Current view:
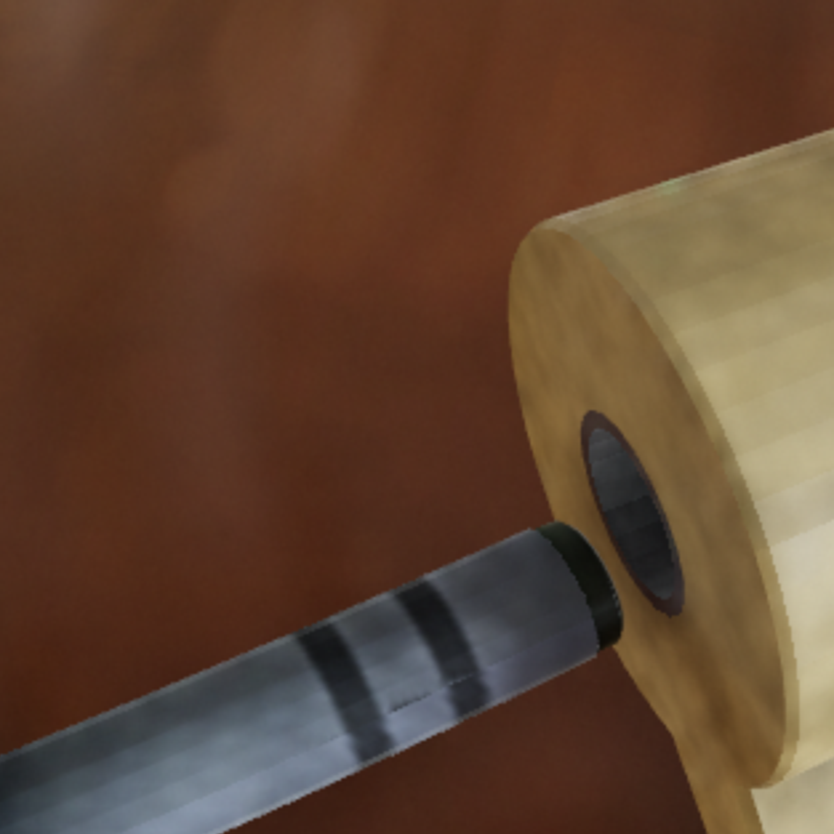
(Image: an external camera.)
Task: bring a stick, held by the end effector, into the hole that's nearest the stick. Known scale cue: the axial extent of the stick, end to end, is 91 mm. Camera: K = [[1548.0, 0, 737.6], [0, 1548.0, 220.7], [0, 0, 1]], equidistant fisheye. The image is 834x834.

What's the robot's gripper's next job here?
Swing the stick's back end 3.3° toward the top of the picture and 5.2° further from the camera, pivoting on its leading end. Move the stick 2.5 mm toward the top of the picture and 1.4 mm nearer to the camera. Then slide it straight in.
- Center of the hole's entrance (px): [630, 514]
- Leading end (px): [592, 578]
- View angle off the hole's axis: 73.4°
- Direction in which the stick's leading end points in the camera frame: [0.81, -0.31, 0.50]
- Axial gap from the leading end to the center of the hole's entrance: 3.0 mm
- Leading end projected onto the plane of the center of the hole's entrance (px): [640, 559]
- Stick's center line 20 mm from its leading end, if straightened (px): [247, 711]
